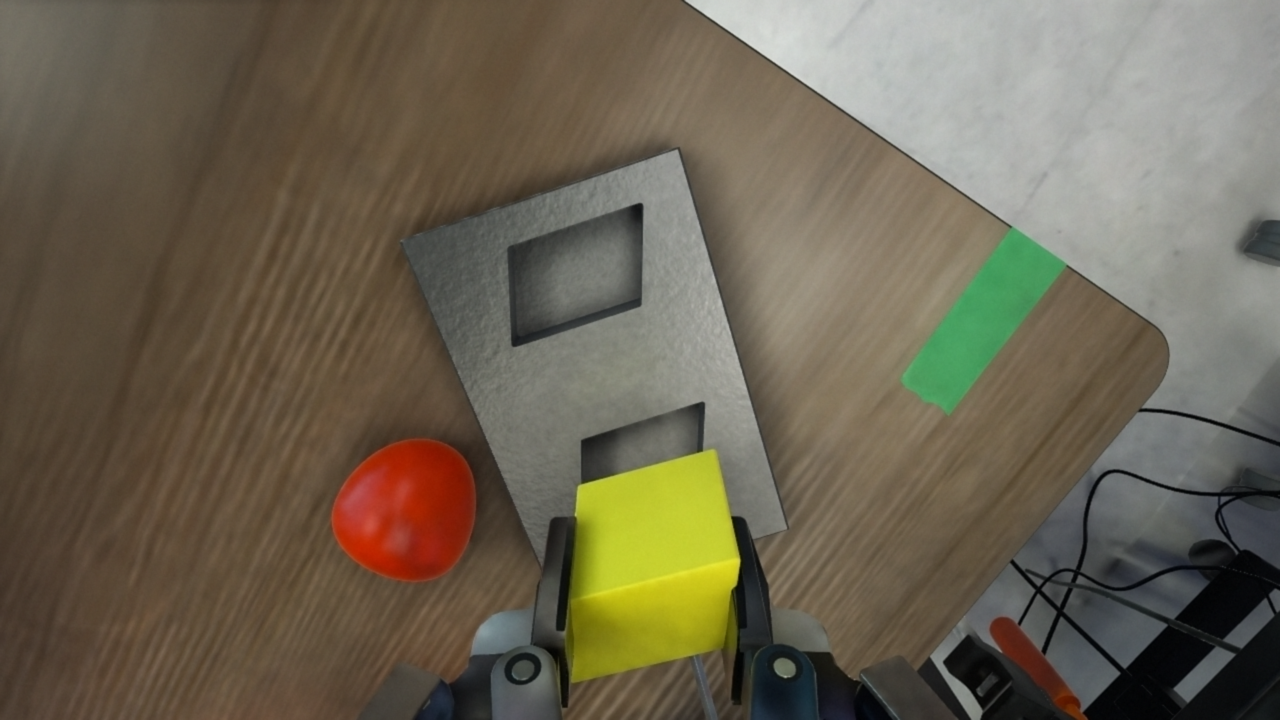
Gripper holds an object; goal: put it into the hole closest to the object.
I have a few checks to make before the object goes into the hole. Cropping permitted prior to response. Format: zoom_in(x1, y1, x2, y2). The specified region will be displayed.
zoom_in(530, 360, 860, 690)
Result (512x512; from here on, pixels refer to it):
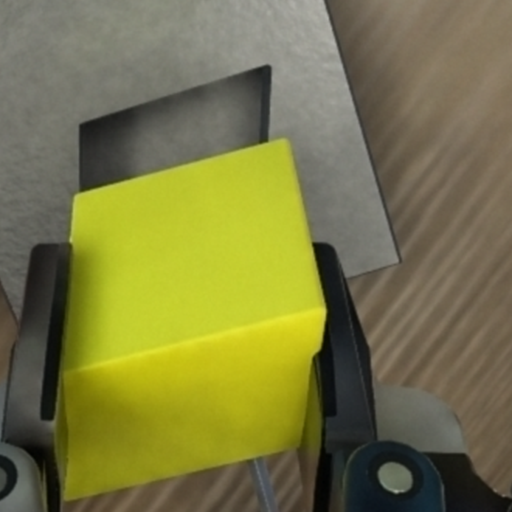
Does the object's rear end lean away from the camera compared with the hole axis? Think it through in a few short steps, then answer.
If it were straight, the object would be seen about 30° from end-on
It's seen about 41° from end-on
Its rear end leans 41 - 30 = 11° away from the camera, so its leading end points towards the camera
Final answer: Yes
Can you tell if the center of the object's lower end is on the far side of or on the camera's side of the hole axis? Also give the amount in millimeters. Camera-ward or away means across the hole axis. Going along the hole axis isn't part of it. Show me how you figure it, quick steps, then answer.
Leading end at (177, 227), hole at (173, 161)
Gap along the axis ≈ 25.8 mm
Pushed straight in, it lands at (171, 163)
Its miss has a component of 1.4 px away from the camera
Scale that way ≈ 4.42 px/mm
Offset = 1.4 / 4.42 = 0.3 mm
Final answer: 0.3 mm to the far side
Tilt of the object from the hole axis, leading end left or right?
Right
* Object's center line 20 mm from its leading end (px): (181, 308)
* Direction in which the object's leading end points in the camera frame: [-0.03, -0.47, 0.88]
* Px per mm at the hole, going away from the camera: 4.4
